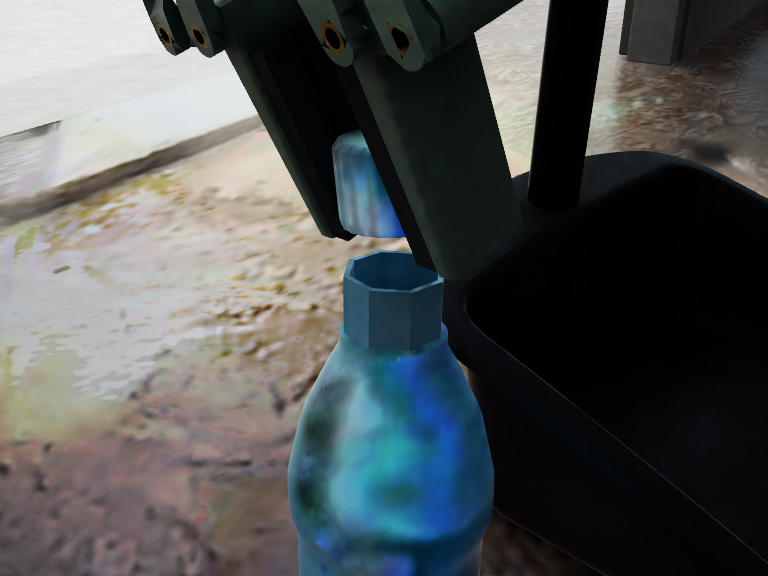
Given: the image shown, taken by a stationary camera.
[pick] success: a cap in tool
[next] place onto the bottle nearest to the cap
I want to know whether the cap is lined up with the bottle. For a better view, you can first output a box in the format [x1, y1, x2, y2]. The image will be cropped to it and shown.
[300, 140, 510, 350]
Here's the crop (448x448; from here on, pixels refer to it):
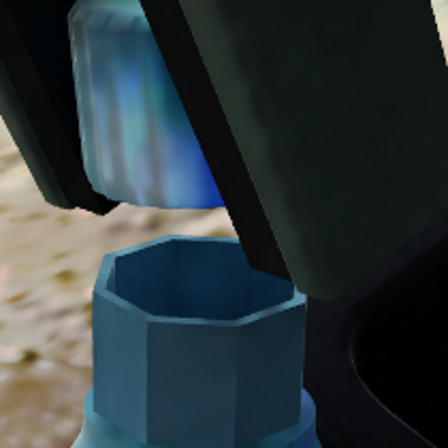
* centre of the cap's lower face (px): [231, 163]
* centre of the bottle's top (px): [202, 278]
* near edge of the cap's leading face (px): [229, 208]
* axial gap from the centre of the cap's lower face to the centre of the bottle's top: 18.5 mm
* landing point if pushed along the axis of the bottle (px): [226, 316]
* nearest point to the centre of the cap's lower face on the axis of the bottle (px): [205, 130]

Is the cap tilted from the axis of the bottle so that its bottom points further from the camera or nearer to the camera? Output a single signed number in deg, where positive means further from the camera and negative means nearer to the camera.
-5

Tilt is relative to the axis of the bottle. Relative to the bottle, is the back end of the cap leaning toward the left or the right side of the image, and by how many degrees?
Toward the left side, 7 degrees

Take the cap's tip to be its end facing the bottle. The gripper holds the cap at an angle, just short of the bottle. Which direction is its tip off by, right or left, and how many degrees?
Right, 7 degrees

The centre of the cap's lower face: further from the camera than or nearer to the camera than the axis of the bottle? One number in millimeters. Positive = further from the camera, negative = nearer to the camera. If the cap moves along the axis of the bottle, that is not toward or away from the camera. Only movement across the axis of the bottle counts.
-10.1

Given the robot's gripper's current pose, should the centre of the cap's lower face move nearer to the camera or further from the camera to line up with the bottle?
further

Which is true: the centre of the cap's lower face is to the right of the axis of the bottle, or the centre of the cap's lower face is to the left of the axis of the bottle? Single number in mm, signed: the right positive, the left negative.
2.9

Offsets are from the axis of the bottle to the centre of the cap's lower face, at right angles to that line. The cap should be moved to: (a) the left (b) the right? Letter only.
a
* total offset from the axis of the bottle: 10.5 mm
